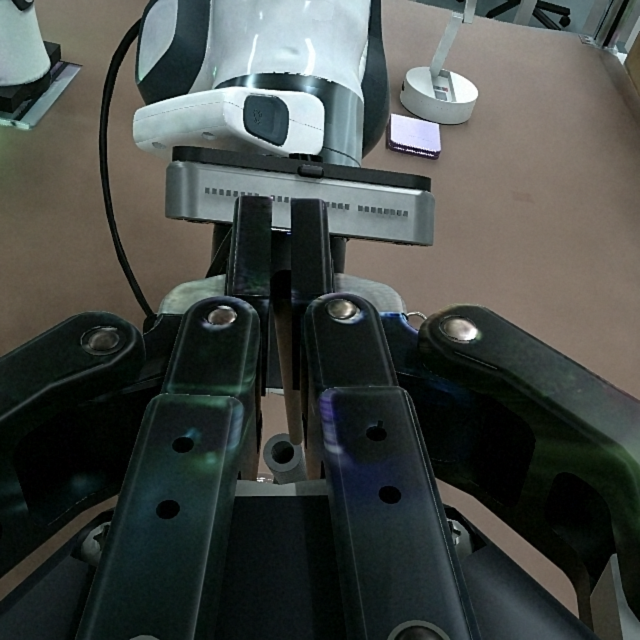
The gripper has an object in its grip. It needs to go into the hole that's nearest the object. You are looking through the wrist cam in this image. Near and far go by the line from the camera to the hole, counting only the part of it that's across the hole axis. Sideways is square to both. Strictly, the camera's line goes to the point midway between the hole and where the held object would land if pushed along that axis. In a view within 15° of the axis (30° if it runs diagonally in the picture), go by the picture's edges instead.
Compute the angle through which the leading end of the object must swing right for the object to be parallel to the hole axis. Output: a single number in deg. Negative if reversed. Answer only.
+3

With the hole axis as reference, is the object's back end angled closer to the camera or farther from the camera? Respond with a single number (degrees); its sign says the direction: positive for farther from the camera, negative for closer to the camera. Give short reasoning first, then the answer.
If it were straight, the object would be seen about 16° from end-on
It's seen about 9° from end-on
Its back end leans 16 - 9 = 7° closer to the camera, so its leading end points farther from the camera
So: -7

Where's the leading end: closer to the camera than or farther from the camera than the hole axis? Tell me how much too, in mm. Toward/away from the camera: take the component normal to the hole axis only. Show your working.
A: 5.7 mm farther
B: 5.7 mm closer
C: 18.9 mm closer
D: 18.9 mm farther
Leading end at (296, 438), hole at (282, 452)
Gap along the axis ≈ 29.9 mm
Pushed straight in, it lands at (303, 455)
Its miss has a component of 11.9 px closer to the camera
Scale that way ≈ 2.08 px/mm
Offset = 11.9 / 2.08 = 5.7 mm
So: B

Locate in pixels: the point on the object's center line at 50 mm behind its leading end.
(294, 417)

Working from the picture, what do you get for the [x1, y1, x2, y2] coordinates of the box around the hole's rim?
[271, 440, 294, 463]

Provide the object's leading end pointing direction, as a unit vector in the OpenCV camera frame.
[-0.02, 0.31, 0.95]

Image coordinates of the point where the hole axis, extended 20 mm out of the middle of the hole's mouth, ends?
(276, 441)

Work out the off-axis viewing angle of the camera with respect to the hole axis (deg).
16°
